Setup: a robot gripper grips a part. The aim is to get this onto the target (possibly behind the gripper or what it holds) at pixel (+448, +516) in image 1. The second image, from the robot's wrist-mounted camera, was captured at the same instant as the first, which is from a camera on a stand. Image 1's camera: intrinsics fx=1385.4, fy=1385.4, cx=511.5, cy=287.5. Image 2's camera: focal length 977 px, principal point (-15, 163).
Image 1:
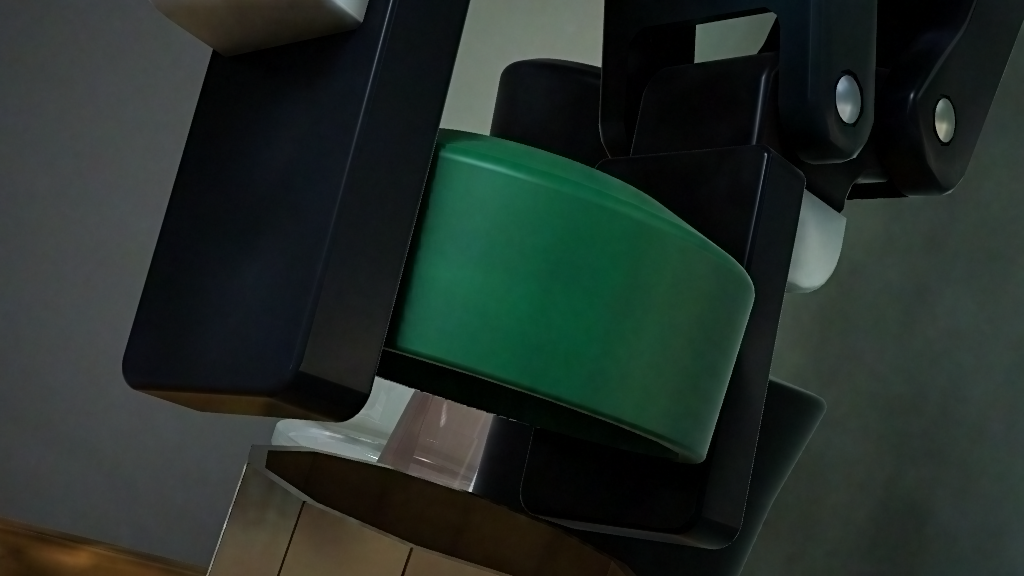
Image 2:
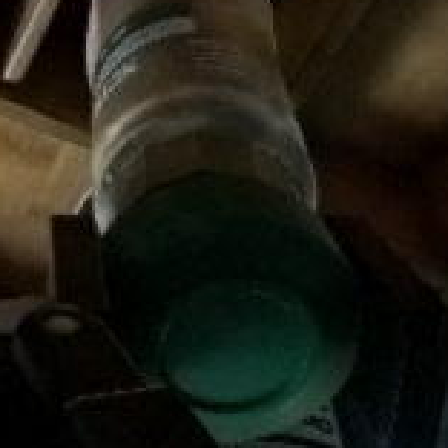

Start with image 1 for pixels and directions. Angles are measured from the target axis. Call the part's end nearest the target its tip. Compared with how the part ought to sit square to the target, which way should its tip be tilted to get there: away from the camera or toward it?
Away from the camera
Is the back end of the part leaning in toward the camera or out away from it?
away
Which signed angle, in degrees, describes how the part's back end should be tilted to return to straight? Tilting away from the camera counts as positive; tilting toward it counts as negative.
-8°
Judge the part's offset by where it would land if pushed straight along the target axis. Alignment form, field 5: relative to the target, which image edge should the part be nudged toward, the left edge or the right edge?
Right edge
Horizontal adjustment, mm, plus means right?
2 mm
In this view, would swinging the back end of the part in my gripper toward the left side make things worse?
Yes
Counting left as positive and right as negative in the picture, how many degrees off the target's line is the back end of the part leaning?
2°
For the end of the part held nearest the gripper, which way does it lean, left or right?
left
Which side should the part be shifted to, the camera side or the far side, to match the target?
The camera side, 1 mm.
